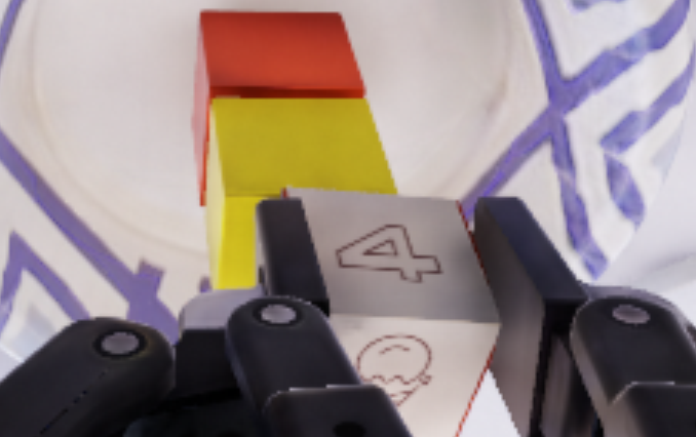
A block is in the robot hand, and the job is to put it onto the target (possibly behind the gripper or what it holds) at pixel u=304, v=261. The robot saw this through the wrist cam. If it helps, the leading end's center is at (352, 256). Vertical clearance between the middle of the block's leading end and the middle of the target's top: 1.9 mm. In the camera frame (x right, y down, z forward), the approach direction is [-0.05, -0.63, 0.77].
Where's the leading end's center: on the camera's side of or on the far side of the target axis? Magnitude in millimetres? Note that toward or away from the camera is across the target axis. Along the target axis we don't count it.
0.6 mm to the camera's side
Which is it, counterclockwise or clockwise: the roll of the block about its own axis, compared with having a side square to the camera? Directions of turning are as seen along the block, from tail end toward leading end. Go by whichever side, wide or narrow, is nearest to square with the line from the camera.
clockwise
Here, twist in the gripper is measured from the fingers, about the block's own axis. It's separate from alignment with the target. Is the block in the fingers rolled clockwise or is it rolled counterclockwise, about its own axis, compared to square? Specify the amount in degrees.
7° clockwise
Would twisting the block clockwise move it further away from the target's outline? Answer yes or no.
Yes
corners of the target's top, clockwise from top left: (223, 196), (400, 194), (376, 319), (215, 322)
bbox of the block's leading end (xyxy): [253, 185, 458, 319]
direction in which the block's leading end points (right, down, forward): [-0.04, -0.63, 0.78]
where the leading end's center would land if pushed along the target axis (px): (350, 248)
